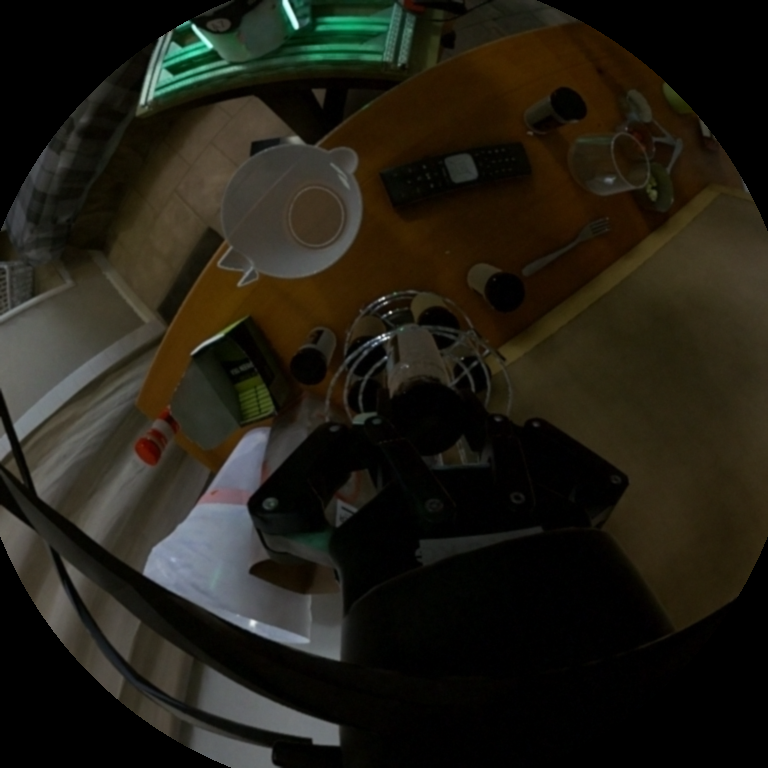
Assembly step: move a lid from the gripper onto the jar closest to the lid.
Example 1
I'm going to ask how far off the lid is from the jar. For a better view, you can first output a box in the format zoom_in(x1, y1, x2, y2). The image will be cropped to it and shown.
zoom_in(350, 330, 500, 480)
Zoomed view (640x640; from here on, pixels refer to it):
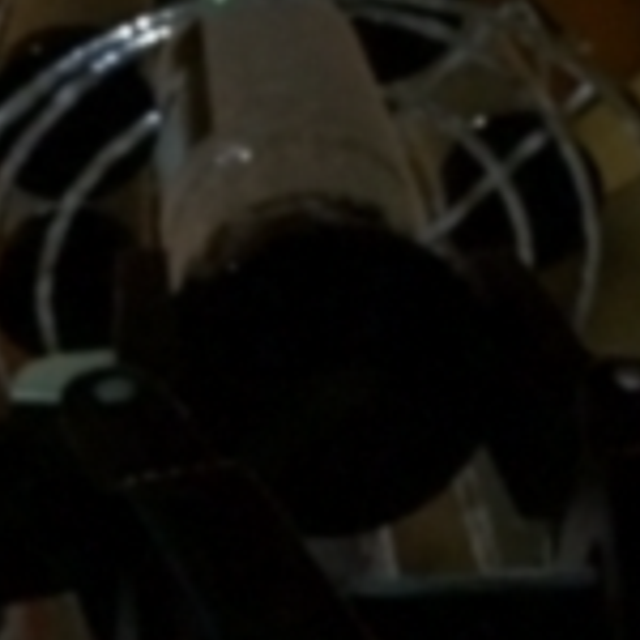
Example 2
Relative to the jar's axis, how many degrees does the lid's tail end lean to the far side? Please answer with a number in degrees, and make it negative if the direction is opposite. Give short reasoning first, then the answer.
Leading end at [321, 356]
10 mm back along its center line: [331, 385]
If it were straight, that would be at [330, 401]
The difference has a component of 13.9 px to the near side
At about 5.81 px/mm, that's 13.9 / 5.81 = 2.4 mm
Its tail end leans asin(2.4 / 10) = 14° that way, so its leading end points to the far side
=> -14
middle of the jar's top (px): [298, 254]
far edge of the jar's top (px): [319, 358]
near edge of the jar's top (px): [273, 137]
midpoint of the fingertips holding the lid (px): [314, 309]
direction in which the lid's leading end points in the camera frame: [0.00, -0.29, 0.96]
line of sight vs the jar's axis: 33°
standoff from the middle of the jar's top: 25.9 mm
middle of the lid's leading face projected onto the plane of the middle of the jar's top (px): [300, 257]
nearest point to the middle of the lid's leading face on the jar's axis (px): [318, 354]
